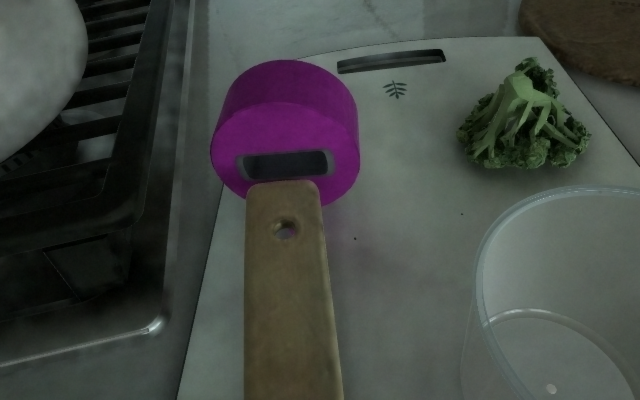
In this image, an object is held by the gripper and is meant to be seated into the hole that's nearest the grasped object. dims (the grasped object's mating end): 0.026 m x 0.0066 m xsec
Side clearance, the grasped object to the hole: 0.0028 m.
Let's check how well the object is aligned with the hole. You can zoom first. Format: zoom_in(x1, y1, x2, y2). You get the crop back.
zoom_in(160, 60, 500, 400)
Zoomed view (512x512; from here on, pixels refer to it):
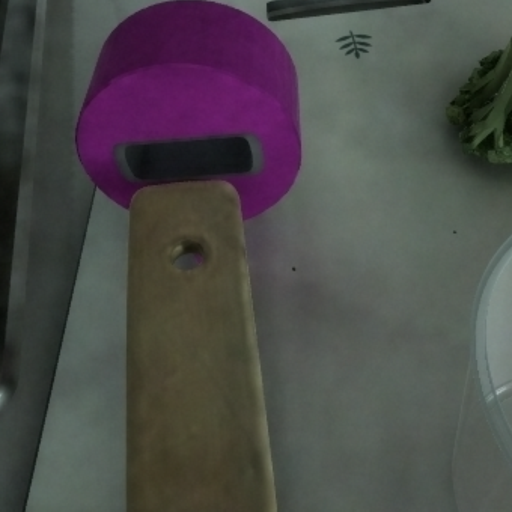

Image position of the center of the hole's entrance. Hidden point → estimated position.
(188, 159)

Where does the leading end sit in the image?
(184, 186)

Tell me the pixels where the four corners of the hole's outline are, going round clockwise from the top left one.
(120, 146), (249, 136), (255, 171), (134, 180)

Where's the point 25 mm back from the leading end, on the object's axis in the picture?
(189, 281)

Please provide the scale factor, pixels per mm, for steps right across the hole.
4.0

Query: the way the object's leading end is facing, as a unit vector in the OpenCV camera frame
[-0.09, -0.84, 0.54]

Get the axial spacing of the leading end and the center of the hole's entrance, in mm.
9.2

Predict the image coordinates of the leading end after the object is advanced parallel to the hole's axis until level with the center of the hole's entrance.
(188, 159)

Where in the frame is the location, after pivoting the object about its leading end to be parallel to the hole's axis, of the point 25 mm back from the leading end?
(172, 274)

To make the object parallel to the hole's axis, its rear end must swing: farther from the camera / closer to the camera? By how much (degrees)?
6.2 degrees closer

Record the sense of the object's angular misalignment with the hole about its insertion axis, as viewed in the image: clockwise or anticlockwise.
clockwise

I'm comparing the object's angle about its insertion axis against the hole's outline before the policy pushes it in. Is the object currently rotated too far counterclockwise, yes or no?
No.

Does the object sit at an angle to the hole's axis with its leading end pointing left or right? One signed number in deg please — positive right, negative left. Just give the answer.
-8.4

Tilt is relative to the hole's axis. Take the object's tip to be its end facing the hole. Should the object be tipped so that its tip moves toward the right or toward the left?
Its tip should move toward the right.
